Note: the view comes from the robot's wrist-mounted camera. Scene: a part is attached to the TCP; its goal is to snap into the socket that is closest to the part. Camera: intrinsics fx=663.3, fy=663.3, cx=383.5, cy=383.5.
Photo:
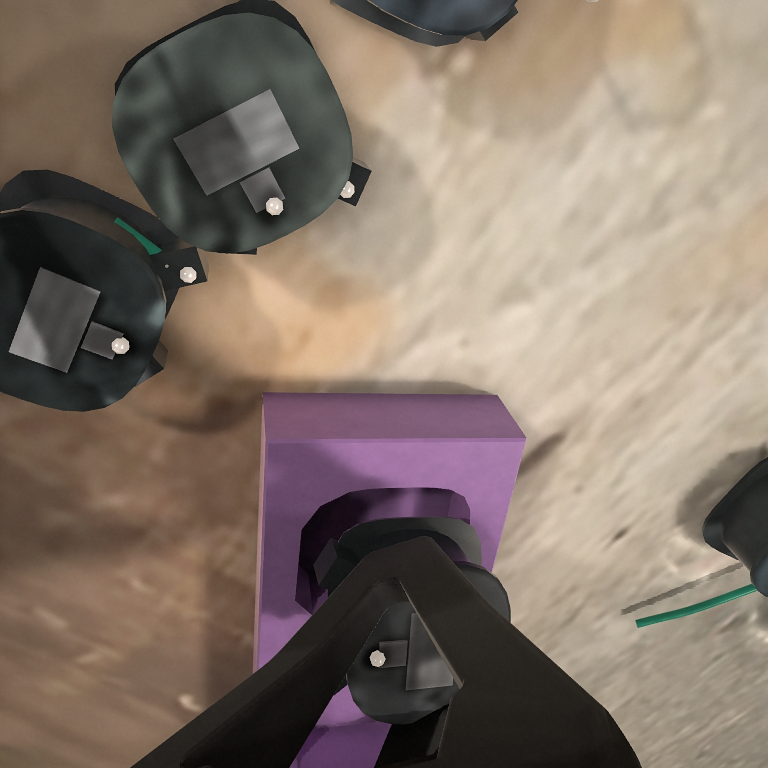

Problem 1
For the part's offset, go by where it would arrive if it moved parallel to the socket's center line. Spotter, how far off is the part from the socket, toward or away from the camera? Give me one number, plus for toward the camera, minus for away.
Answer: -4.2 mm
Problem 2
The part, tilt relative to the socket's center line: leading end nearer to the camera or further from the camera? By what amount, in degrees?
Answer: 14° further
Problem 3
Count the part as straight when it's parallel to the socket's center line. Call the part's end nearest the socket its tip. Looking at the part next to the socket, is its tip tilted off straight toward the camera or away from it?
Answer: Its tip is tilted off away from the camera.
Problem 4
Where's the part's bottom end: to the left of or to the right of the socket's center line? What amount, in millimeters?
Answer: 0.5 mm right
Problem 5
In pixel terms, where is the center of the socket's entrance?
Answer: (383, 553)
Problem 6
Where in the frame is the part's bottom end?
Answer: (396, 591)
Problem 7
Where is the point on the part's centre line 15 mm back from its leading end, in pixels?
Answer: (414, 631)
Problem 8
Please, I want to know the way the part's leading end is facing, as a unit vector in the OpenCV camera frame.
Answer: [-0.23, -0.23, 0.95]
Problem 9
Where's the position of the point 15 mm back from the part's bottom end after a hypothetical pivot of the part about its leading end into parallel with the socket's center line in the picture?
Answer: (411, 647)
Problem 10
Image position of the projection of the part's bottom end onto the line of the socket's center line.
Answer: (390, 579)
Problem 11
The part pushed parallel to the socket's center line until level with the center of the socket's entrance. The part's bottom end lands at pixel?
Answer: (389, 565)
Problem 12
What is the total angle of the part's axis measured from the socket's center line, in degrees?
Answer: 15
